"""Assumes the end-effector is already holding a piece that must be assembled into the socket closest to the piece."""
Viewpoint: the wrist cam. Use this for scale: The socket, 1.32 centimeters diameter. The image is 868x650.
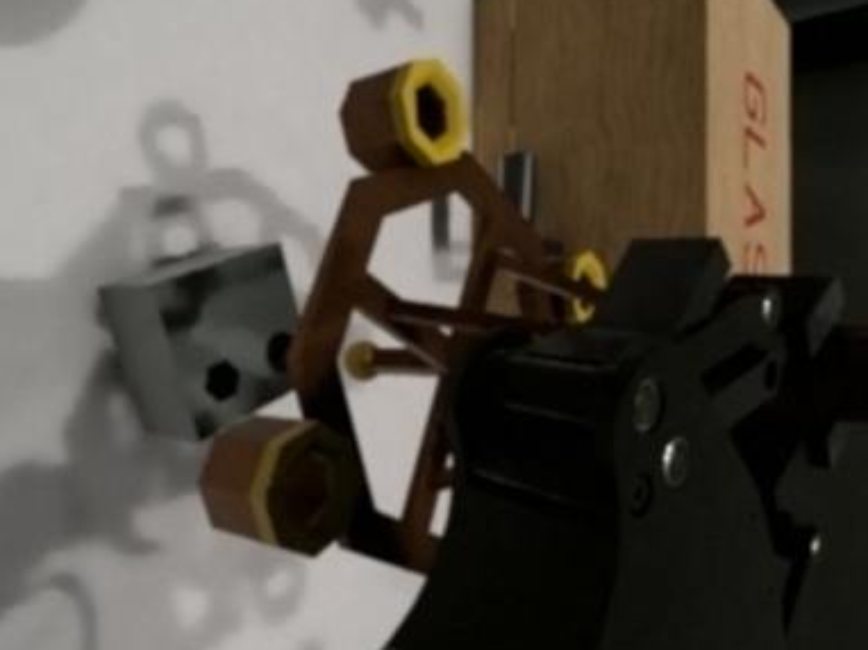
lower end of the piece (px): (349, 360)
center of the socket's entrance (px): (282, 352)
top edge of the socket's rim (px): (283, 331)
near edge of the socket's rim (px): (265, 351)
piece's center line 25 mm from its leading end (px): (415, 362)
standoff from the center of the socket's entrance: 27 mm
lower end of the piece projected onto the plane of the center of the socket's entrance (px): (289, 357)
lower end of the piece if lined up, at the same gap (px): (341, 355)

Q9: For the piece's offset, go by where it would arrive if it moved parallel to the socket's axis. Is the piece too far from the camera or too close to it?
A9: Too far from the camera, by 3 mm.

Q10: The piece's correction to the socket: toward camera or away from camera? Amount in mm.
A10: Toward camera, 3 mm.
